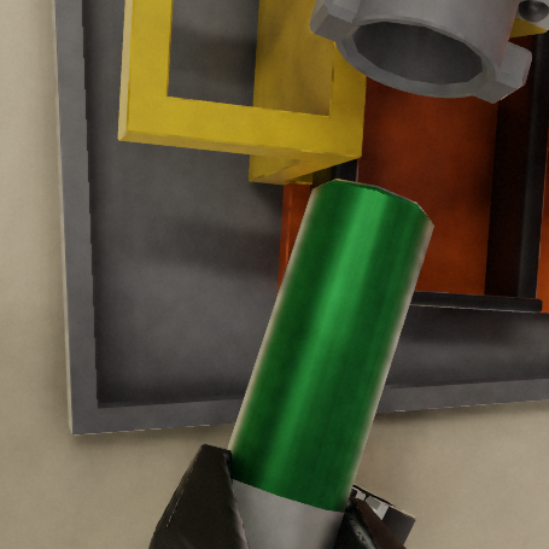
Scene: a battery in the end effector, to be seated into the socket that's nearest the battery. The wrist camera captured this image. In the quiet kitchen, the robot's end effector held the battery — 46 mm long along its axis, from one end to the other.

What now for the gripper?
Move the battery 1.9 mm to the near side. Then push it straight in.
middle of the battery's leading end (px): [375, 201]
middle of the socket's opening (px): [414, 60]
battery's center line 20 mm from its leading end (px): [323, 360]
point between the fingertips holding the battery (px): [275, 488]
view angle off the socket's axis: 66 degrees
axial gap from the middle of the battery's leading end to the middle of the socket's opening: 17.3 mm
